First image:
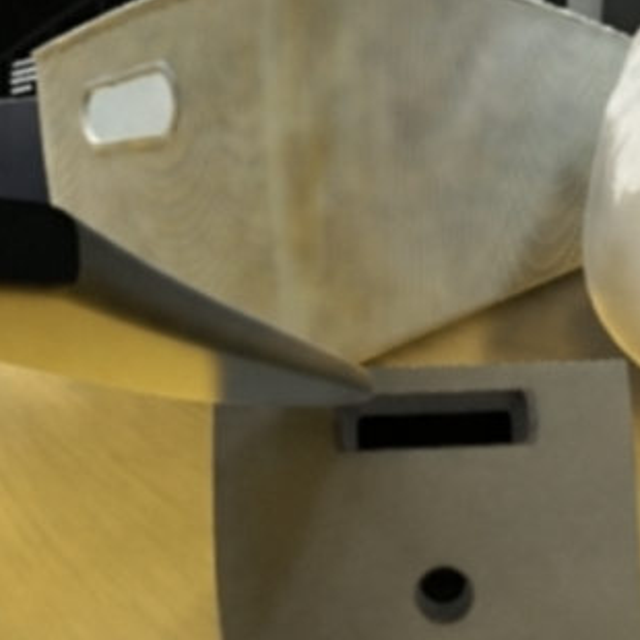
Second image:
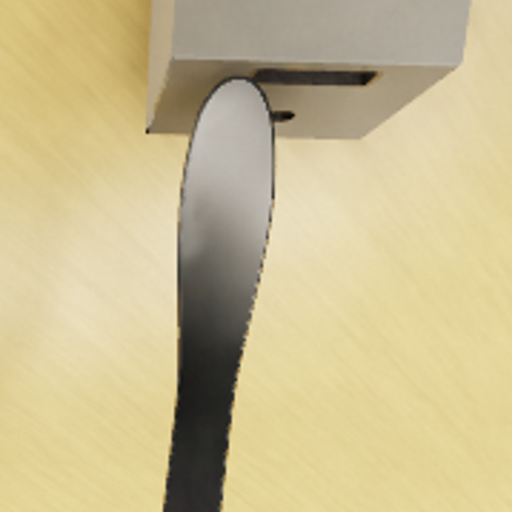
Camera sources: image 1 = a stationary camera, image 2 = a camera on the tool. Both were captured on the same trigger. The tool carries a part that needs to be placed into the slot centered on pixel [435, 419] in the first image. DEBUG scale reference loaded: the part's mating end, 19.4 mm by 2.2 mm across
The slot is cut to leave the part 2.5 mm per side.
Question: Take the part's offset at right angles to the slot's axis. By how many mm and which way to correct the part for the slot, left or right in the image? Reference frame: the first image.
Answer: 16.0 mm right

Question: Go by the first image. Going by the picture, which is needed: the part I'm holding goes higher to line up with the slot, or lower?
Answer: lower

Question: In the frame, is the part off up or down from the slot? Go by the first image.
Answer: up

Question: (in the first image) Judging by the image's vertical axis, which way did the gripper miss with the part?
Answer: Up

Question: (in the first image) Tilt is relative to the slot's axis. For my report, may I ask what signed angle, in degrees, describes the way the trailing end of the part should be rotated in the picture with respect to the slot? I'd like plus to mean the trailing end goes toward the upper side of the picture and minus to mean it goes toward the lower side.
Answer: +7°
